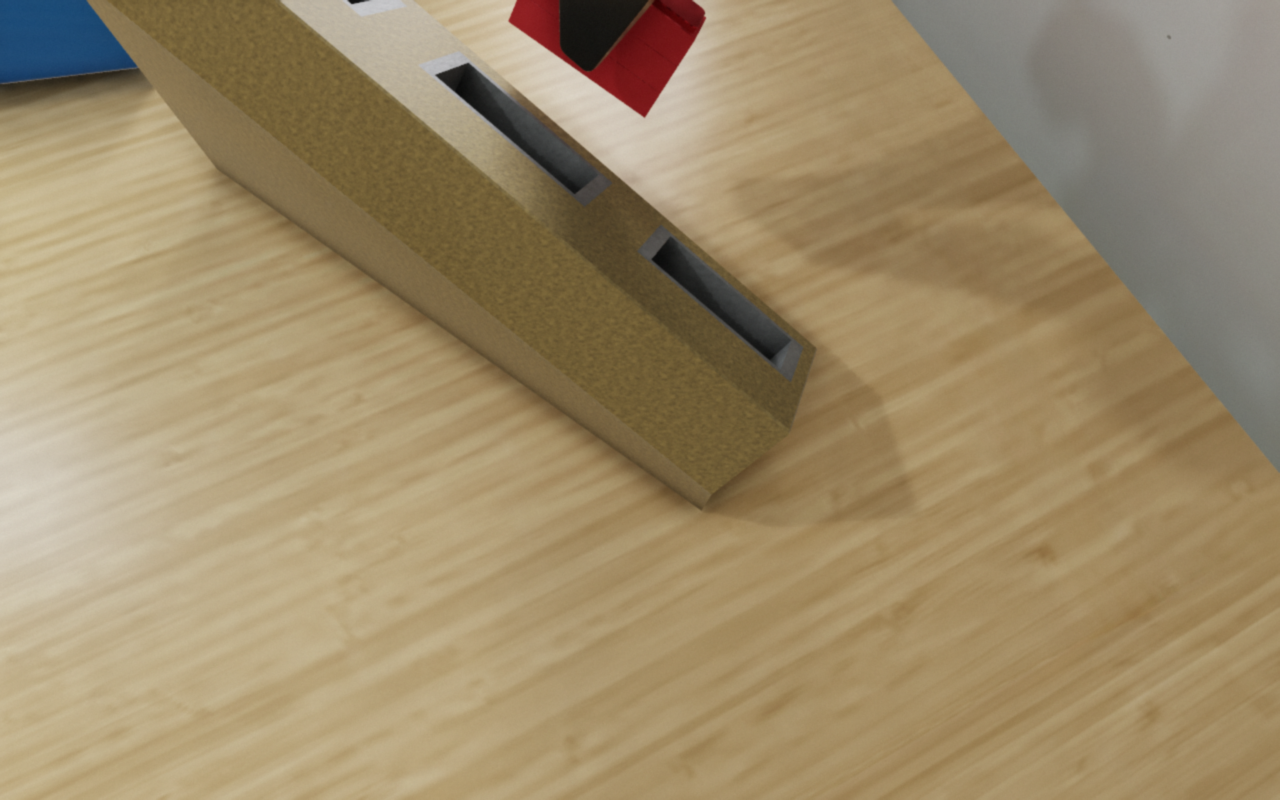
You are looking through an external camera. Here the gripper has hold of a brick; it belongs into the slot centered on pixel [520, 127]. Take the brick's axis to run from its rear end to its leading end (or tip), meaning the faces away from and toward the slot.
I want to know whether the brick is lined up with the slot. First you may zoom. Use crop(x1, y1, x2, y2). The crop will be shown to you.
crop(400, 0, 750, 350)
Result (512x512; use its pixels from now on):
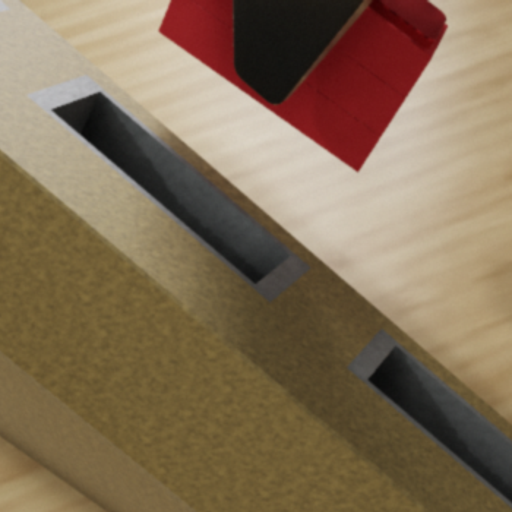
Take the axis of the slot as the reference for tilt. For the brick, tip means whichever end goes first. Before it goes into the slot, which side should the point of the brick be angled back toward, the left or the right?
It should be angled back toward the left.
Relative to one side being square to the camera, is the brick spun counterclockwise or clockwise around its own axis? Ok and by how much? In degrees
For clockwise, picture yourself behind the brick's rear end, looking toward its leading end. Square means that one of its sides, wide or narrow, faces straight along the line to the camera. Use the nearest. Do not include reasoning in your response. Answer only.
Clockwise, 4°
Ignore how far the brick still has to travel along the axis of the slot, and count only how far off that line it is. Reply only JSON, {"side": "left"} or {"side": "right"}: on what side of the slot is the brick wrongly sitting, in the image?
{"side": "right"}
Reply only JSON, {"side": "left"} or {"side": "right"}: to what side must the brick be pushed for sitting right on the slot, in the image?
{"side": "left"}
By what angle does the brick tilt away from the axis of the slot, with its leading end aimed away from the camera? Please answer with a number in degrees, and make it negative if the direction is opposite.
7
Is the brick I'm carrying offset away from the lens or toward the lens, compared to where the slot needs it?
It's offset away from the lens.
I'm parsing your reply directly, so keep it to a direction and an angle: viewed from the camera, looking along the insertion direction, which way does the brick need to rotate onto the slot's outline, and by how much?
clockwise 11°
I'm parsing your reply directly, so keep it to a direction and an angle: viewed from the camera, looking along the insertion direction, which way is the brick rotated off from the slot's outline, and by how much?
counterclockwise 11°
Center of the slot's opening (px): (176, 185)
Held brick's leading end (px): (272, 87)
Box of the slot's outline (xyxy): [50, 91, 291, 284]
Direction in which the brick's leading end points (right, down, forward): [-0.49, 0.48, 0.73]
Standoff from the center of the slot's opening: 16.1 mm
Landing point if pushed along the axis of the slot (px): (235, 149)
